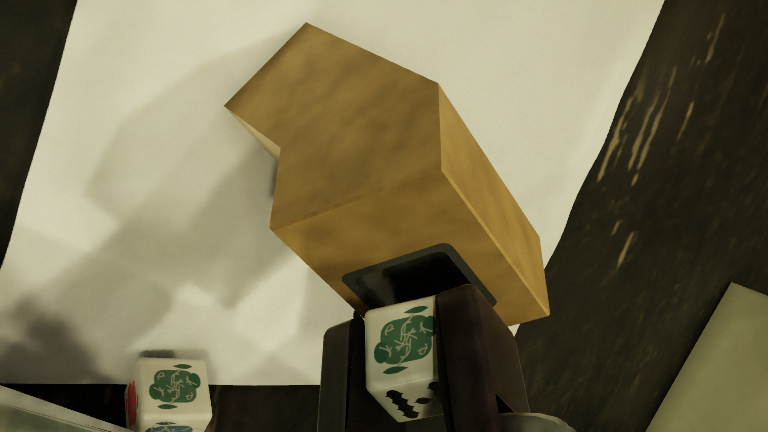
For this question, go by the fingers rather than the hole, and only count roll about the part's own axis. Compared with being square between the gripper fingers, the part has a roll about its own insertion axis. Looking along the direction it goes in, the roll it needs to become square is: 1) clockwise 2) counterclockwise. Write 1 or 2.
2
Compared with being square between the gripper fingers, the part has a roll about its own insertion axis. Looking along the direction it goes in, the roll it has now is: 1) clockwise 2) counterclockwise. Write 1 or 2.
1
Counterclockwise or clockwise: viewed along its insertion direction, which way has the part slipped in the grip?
It has slipped clockwise in the grip.
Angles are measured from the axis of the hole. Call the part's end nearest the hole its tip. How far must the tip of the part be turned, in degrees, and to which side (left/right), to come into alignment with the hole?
3 degrees, right
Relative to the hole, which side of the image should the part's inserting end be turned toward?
Right
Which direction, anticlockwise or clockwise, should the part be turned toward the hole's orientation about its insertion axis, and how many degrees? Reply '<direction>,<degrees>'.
anticlockwise,9
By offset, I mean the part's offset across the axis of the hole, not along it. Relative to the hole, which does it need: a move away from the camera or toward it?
away
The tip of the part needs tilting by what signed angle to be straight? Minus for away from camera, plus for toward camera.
-2°
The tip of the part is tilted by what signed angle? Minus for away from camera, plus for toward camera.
+2°
